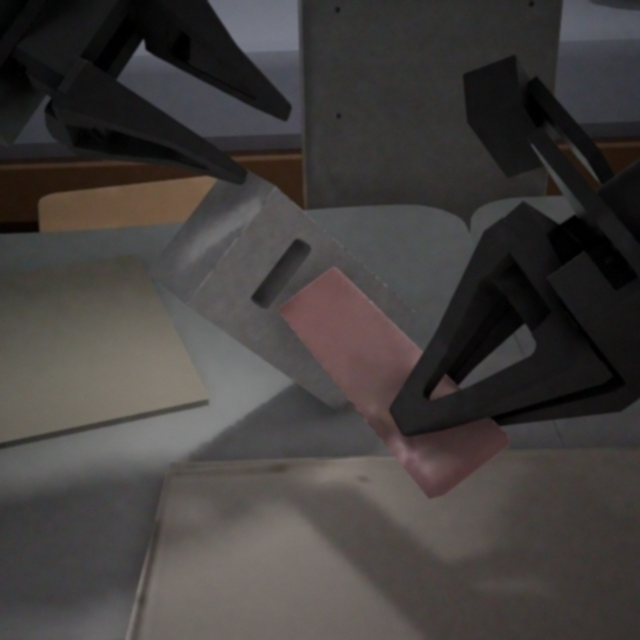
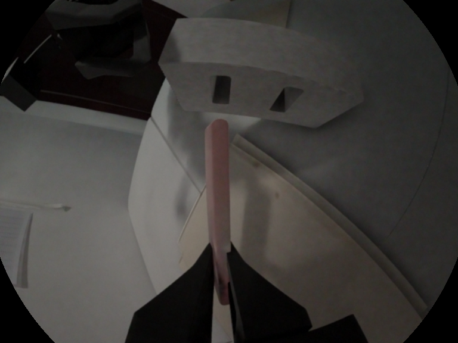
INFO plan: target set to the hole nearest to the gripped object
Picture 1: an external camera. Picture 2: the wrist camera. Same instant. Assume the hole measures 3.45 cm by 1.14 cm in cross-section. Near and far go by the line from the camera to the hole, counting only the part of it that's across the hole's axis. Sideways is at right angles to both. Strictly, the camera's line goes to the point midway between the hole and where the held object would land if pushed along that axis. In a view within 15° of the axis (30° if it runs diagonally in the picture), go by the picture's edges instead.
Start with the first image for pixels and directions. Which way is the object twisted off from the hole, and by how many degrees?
Clockwise, 13°
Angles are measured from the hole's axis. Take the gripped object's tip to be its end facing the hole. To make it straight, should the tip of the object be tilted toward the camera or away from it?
The tip should be tilted 6° away from the camera.
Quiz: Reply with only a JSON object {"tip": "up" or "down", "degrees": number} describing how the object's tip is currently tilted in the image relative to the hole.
{"tip": "up", "degrees": 10}
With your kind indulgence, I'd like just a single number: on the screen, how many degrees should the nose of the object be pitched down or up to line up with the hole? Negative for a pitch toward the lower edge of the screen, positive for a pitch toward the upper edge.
-10°
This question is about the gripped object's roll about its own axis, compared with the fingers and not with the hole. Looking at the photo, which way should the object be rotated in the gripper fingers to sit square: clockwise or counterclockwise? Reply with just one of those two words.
counterclockwise
